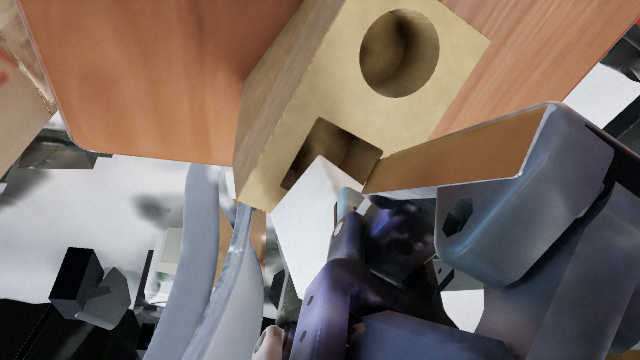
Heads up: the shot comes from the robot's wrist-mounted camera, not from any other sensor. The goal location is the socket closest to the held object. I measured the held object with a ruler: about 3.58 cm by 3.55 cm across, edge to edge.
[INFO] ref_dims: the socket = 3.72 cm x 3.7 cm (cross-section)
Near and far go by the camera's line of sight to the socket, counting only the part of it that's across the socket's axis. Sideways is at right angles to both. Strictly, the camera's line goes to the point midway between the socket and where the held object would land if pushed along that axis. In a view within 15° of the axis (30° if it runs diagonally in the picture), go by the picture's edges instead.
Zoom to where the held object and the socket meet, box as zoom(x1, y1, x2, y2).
zoom(180, 50, 460, 330)
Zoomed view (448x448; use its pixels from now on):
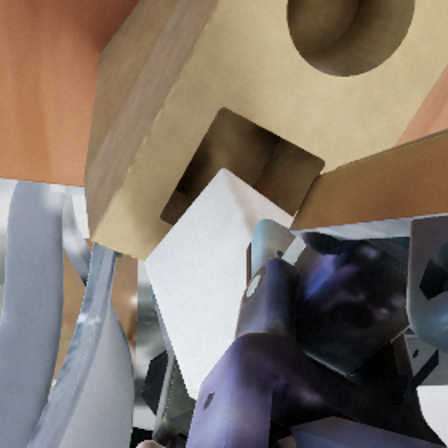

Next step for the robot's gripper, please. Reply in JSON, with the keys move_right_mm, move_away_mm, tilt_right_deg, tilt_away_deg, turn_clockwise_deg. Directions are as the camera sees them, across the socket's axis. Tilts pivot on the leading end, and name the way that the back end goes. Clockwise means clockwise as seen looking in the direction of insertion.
{"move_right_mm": 11.9, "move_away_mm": -8.6, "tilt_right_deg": 3, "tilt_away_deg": 0, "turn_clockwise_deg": -9}

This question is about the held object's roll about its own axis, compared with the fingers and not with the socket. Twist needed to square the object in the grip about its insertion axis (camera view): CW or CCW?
CCW

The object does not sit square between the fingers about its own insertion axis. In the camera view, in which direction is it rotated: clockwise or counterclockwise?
Clockwise

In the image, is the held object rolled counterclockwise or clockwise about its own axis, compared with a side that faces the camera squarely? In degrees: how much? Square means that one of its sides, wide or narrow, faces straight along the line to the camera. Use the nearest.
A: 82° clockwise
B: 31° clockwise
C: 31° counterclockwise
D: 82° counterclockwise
C
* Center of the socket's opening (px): (243, 190)
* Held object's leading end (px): (230, 247)
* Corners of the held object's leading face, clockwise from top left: (222, 165), (316, 233), (237, 320), (141, 261)
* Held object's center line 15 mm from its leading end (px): (240, 274)
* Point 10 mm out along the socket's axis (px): (253, 203)
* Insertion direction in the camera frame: [-0.23, -0.39, 0.89]
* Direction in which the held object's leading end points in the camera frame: [-0.18, -0.42, 0.89]
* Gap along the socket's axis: 9.3 mm
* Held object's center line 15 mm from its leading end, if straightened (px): (244, 273)
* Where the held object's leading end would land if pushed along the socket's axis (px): (222, 233)
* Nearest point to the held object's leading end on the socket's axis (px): (252, 202)
